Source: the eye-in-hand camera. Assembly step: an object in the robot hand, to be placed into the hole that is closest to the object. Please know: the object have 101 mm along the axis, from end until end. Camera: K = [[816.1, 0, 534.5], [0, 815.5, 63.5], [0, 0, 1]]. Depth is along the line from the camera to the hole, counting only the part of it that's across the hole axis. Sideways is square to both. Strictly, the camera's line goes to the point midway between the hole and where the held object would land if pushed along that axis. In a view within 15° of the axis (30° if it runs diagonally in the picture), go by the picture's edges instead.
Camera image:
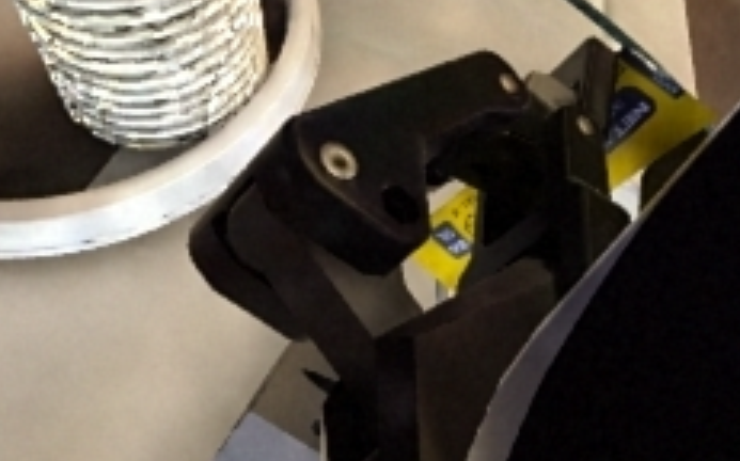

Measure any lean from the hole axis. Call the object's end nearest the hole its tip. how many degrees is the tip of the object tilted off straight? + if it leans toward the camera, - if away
-2°
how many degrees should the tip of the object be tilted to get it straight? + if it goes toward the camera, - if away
+2°
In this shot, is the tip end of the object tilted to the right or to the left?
It's tilted to the left.
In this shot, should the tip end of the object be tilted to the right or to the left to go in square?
It should be tilted to the right.
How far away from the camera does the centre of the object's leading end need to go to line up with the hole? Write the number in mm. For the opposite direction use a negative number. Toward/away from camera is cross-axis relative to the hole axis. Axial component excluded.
1.8
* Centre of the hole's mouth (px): [339, 392]
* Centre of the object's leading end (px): [431, 273]
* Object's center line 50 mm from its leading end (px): [540, 186]
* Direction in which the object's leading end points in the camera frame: [-0.65, 0.59, 0.48]
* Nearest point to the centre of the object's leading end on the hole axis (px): [436, 272]
